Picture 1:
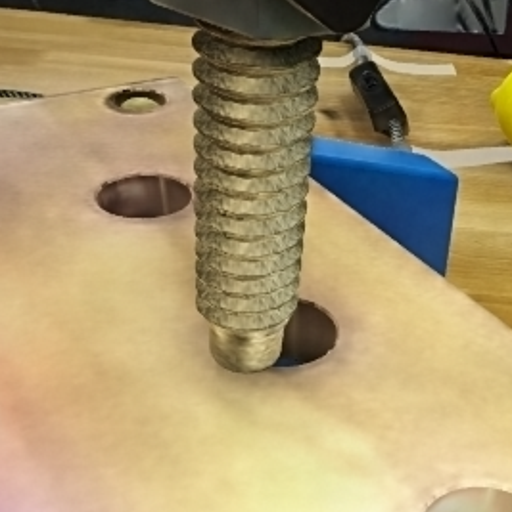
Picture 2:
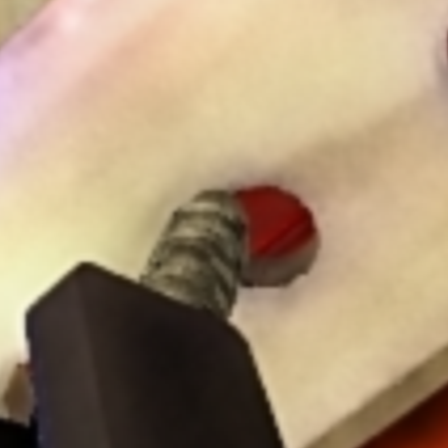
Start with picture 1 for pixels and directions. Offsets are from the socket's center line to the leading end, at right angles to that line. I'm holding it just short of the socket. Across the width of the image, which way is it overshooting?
To the left.
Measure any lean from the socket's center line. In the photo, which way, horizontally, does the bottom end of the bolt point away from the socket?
Left
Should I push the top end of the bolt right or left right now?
Left
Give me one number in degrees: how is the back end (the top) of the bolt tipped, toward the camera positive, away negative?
+3.4°
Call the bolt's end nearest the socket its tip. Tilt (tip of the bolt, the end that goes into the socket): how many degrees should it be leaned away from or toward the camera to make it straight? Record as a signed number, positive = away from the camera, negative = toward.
-3.4°
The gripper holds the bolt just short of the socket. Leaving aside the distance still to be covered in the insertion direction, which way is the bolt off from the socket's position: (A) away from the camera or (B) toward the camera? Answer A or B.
B
